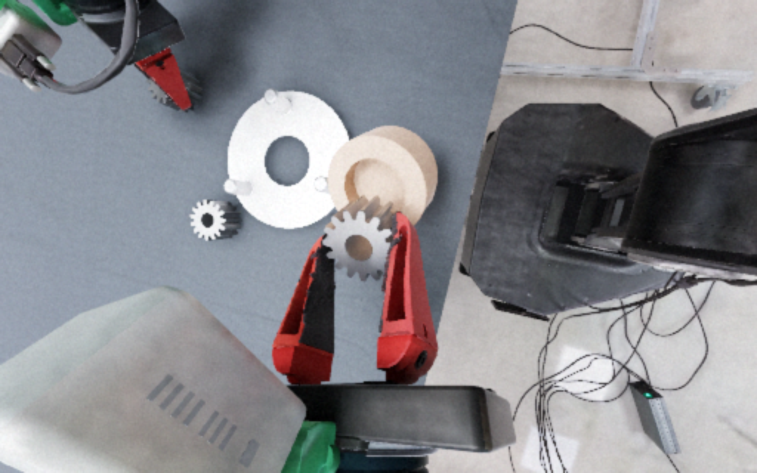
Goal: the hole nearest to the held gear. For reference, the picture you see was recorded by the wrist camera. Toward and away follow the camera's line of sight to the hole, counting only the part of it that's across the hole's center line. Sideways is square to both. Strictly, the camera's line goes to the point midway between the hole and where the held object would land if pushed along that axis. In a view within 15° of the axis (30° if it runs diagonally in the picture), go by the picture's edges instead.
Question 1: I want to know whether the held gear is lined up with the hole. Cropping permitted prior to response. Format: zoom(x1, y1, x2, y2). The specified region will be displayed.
zoom(300, 140, 470, 310)
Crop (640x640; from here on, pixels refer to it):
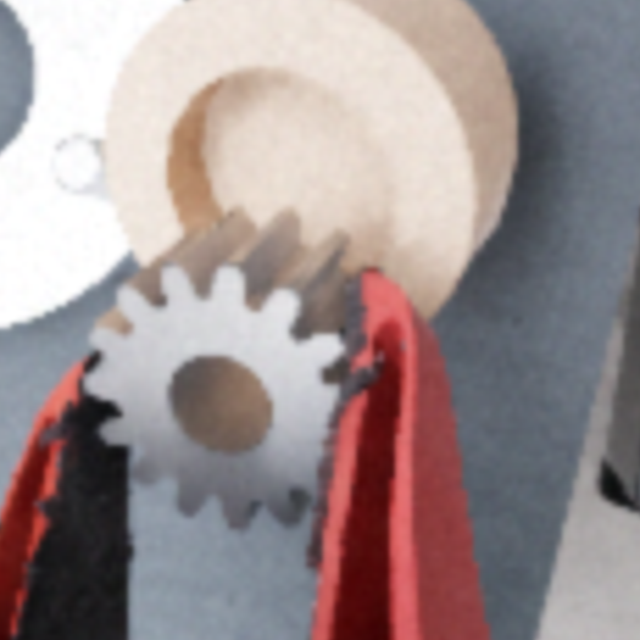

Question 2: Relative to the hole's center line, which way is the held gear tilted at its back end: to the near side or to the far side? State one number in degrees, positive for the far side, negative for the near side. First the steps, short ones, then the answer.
If it were straight, the held gear would be seen about 37° from end-on
It's seen about 30° from end-on
Its back end leans 37 - 30 = 7° to the near side, so its leading end points to the far side
So: -7
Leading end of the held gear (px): (278, 332)
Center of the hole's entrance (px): (276, 192)
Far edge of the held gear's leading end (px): (202, 408)
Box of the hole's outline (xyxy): [166, 67, 395, 302]
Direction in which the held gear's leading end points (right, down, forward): [0.30, -0.42, 0.86]
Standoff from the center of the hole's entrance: 24.5 mm
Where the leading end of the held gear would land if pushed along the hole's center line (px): (330, 268)
